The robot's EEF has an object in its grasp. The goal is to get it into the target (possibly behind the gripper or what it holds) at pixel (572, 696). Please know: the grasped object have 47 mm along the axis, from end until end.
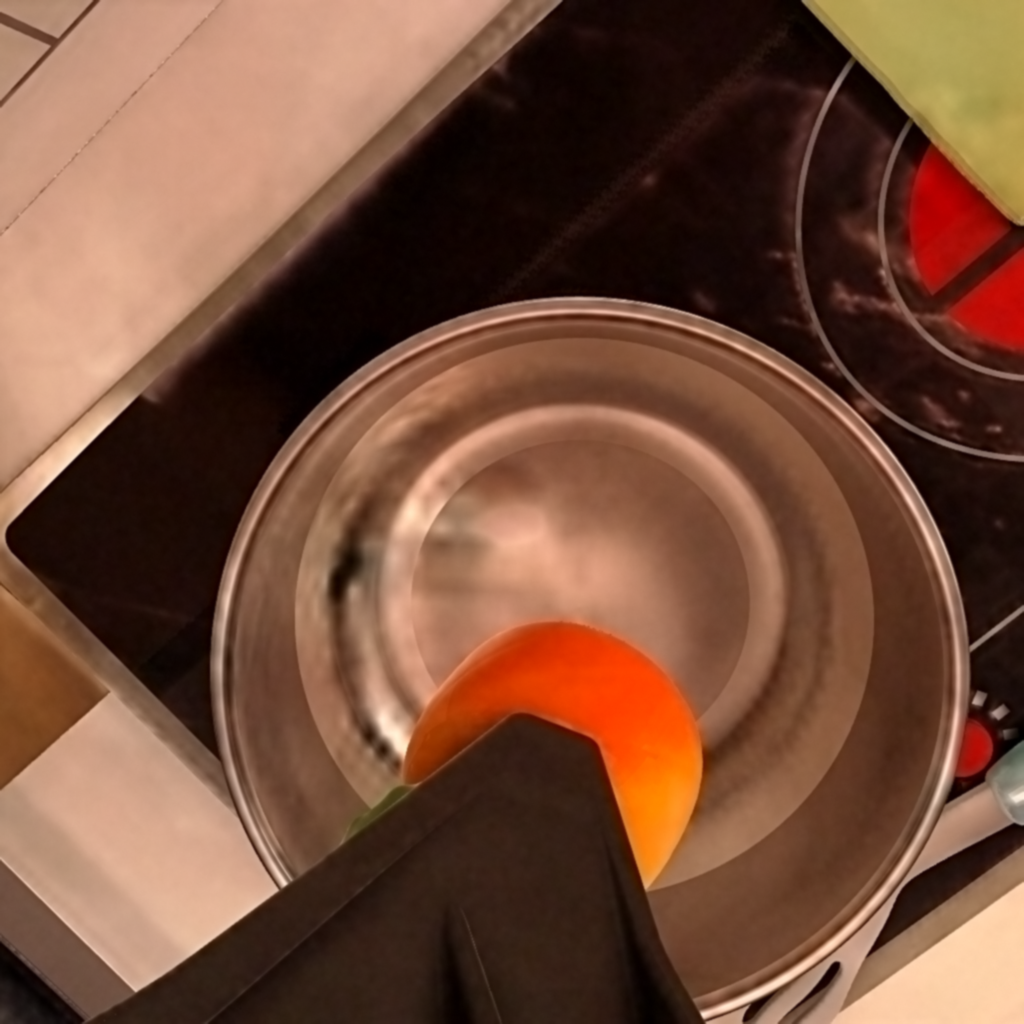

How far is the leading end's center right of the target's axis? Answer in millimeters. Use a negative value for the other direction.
1
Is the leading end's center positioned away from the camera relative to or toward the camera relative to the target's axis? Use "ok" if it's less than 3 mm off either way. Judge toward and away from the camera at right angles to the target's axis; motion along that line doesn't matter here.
ok
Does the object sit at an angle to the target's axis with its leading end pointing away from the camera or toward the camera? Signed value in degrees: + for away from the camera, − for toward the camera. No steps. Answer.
-8
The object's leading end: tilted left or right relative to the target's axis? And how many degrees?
Right, 20°
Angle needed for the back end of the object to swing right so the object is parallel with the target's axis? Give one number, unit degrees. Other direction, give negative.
20
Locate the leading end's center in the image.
(577, 734)
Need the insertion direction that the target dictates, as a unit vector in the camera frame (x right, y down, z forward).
[0.06, -0.21, 0.98]
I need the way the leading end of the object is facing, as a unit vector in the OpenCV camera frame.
[0.39, -0.33, 0.86]
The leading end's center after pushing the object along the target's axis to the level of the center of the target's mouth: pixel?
(577, 701)
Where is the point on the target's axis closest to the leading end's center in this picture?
(572, 728)
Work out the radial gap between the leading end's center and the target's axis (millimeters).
1 mm
